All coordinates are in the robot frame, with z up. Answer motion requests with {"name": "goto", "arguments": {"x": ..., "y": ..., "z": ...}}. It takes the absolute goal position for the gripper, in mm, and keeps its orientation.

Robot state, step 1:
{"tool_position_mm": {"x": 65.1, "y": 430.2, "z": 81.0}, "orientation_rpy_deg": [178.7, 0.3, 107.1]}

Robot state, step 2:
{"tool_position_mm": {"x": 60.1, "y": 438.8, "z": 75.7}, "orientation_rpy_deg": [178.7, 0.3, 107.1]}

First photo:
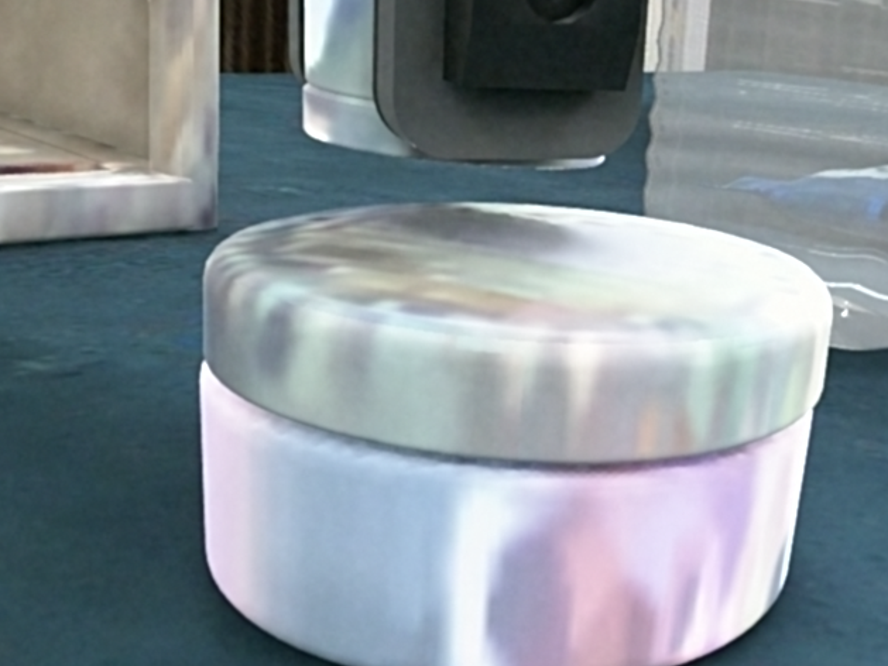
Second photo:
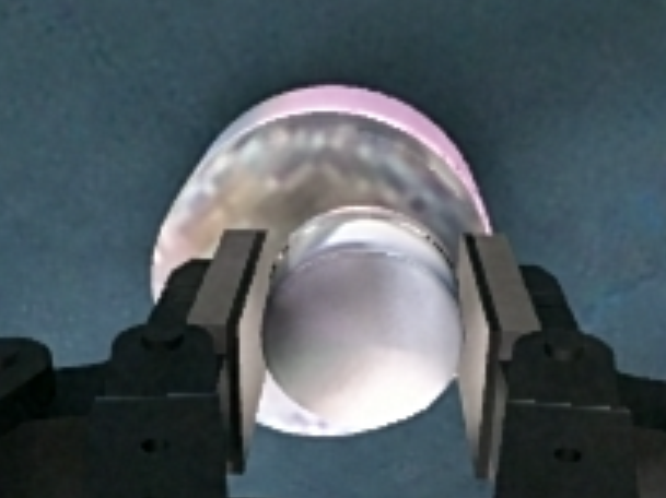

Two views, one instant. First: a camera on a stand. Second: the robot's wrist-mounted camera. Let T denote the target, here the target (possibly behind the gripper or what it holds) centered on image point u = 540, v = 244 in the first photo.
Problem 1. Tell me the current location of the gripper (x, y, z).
{"x": 60.1, "y": 438.8, "z": 75.7}
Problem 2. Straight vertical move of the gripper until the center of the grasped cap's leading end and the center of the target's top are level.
{"name": "goto", "arguments": {"x": 60.1, "y": 438.8, "z": 67.9}}
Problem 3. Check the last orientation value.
[178.7, 0.3, 107.1]
